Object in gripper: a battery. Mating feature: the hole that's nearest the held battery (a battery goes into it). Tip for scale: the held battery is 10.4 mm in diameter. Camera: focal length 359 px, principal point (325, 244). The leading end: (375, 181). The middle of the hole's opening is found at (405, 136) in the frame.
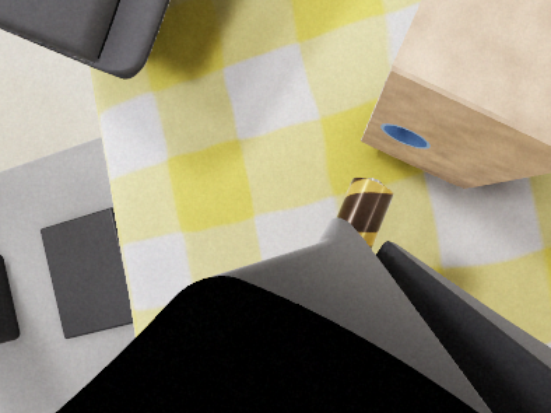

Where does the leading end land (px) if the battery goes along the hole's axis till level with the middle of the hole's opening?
(401, 124)
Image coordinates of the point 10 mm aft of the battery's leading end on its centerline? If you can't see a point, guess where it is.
(359, 220)
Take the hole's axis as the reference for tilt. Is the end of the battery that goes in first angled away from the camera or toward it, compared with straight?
away
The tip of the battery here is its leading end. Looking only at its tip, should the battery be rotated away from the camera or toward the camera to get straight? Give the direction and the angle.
Toward the camera, 9.4°
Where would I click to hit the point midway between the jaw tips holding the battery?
(352, 254)
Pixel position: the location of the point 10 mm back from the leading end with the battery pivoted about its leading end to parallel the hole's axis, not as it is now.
(357, 220)
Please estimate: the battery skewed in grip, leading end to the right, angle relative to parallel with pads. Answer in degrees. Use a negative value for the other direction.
0.0
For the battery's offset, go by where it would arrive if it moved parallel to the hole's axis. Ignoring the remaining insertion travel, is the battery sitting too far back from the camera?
No.
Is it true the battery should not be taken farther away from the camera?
No
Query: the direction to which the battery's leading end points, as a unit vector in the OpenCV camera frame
[0.38, -0.92, 0.08]
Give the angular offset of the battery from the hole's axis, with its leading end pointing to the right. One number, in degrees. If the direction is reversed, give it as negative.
-2.5
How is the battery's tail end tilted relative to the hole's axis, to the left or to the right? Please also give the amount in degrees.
right, 2.5 degrees
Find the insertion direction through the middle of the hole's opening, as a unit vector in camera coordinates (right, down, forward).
[0.42, -0.91, -0.09]
